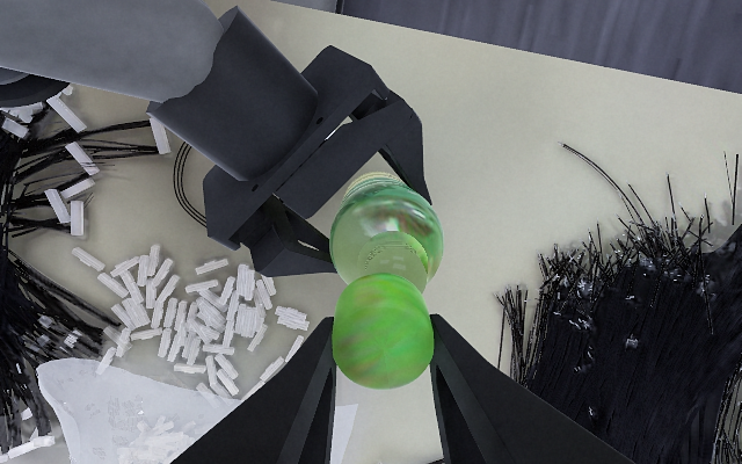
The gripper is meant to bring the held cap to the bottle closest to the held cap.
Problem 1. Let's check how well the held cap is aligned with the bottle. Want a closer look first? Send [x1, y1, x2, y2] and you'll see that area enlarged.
[300, 230, 480, 410]
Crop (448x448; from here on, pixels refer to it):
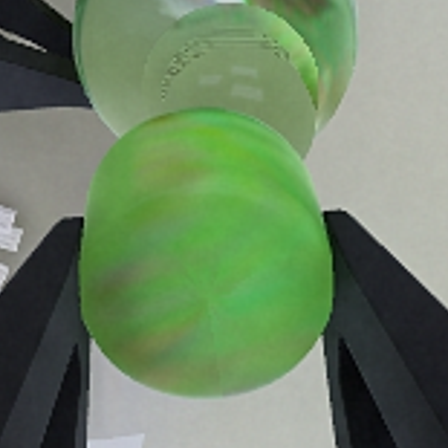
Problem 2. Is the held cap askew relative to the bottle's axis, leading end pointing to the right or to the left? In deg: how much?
Right, 1°
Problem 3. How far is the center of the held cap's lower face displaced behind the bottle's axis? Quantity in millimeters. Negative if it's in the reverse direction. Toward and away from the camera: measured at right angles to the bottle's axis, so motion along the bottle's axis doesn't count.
2.5
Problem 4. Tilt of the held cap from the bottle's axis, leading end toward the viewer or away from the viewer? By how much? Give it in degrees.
Toward, 6°
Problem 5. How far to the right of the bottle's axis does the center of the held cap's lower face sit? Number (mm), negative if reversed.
-7.1
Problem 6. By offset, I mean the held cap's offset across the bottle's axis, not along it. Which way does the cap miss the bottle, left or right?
left
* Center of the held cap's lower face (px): x=201, y=209
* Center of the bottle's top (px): x=238, y=123
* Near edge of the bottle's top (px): x=227, y=48
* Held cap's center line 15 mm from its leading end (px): x=205, y=275
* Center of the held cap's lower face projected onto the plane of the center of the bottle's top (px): x=195, y=145
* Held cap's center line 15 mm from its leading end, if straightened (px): x=205, y=262
